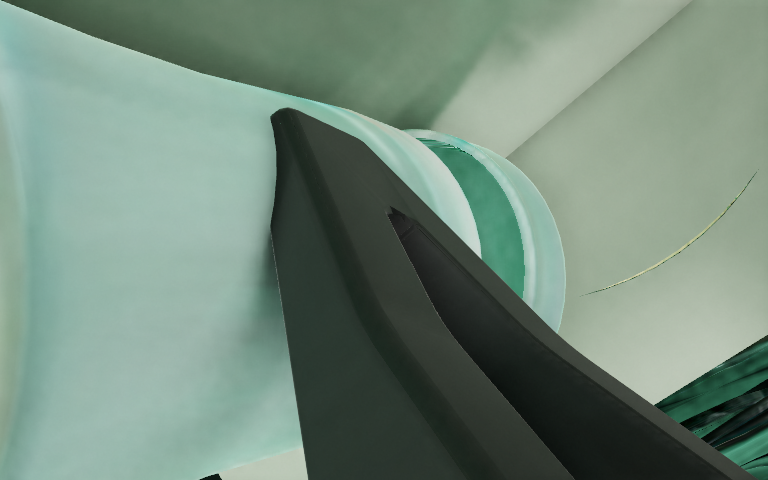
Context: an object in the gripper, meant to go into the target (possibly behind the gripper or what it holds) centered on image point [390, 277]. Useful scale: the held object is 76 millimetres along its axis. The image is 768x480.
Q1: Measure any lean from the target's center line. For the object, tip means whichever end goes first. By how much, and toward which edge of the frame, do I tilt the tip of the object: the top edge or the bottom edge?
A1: 7° toward the bottom edge
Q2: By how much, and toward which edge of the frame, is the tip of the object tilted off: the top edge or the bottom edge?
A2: 7° toward the top edge
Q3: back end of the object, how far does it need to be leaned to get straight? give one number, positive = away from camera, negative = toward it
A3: +7°
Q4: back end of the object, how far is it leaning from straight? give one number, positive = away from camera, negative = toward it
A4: -7°
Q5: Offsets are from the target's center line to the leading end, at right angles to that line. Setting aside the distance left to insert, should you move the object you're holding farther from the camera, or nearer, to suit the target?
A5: Nearer
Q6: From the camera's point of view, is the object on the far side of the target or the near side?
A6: The far side
